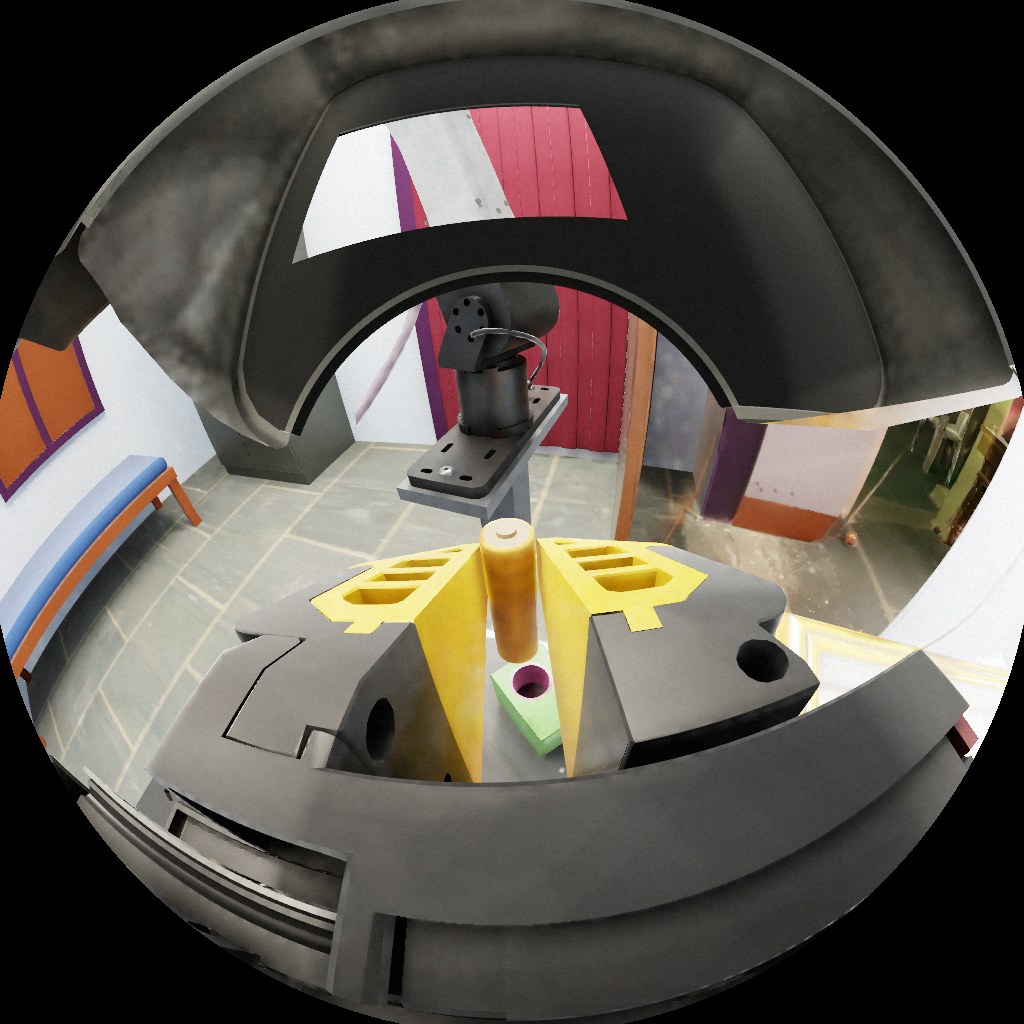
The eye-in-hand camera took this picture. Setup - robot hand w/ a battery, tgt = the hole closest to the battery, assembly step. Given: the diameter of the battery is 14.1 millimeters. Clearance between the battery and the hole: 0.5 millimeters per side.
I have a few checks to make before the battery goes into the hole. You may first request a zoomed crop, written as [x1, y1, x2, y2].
[350, 500, 600, 750]
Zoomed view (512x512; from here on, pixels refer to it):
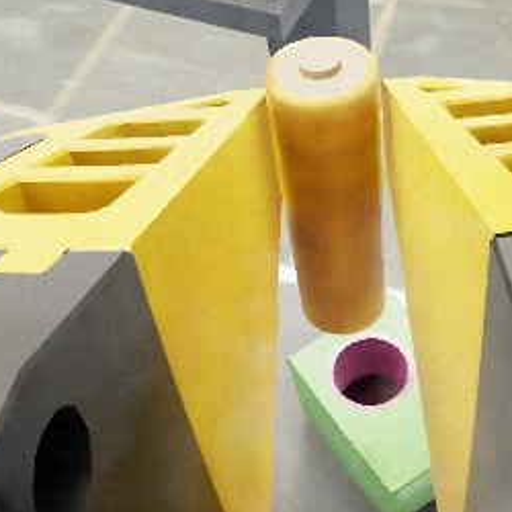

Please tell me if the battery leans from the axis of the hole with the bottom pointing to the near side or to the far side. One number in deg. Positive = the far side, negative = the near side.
-7
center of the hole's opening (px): (370, 371)
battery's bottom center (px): (344, 302)
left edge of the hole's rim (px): (332, 374)
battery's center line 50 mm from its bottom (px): (319, 60)
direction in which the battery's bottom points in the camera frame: [0.07, 0.84, 0.54]
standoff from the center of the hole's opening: 30 mm
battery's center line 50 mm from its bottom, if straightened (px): (319, 96)
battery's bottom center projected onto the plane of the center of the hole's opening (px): (352, 371)
